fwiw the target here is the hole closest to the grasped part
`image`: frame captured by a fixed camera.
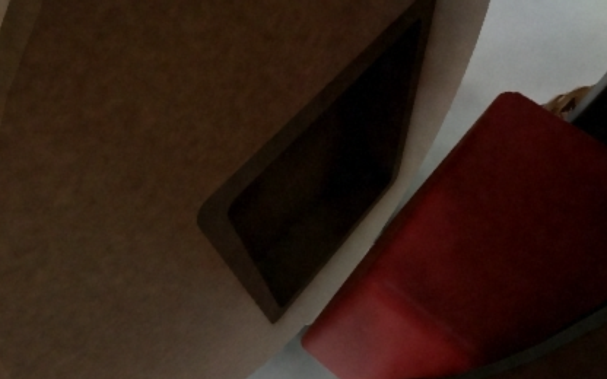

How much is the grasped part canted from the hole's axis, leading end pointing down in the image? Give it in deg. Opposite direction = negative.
-5

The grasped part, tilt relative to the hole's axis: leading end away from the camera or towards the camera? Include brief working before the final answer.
If it were straight, the grasped part would be seen about 79° from end-on
It's seen about 92° from end-on
Its rear end leans 92 - 79 = 13° away from the camera, so its leading end points towards the camera
Answer: Towards

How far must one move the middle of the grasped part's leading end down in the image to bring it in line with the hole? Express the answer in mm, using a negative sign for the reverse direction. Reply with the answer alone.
-2.2

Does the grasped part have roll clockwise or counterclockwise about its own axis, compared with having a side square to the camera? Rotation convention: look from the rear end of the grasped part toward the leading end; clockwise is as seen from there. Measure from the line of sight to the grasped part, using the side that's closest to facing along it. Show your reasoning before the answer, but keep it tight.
Across its leading end, its midline runs from (318, 321) to (438, 164)
Square to the camera, that would run from (316, 320) to (465, 134)
So it's rolled about 35° clockwise
Answer: Clockwise

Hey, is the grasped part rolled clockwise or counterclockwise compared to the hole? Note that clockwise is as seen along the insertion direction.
Clockwise

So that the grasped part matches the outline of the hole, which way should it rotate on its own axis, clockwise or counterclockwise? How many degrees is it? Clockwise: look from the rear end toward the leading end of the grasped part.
9° counterclockwise

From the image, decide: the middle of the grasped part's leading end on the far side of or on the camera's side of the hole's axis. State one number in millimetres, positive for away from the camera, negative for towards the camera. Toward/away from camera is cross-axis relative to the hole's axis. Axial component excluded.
-1.7

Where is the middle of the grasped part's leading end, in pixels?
(387, 231)

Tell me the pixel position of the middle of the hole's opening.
(338, 189)

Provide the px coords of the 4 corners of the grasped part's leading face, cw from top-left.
(509, 81), (363, 276), (295, 344), (396, 213)

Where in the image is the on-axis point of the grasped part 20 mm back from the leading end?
(467, 292)

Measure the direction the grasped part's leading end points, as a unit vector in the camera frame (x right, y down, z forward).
[-0.77, -0.61, 0.15]

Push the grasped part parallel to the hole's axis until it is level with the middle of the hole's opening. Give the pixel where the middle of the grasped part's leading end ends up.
(331, 196)
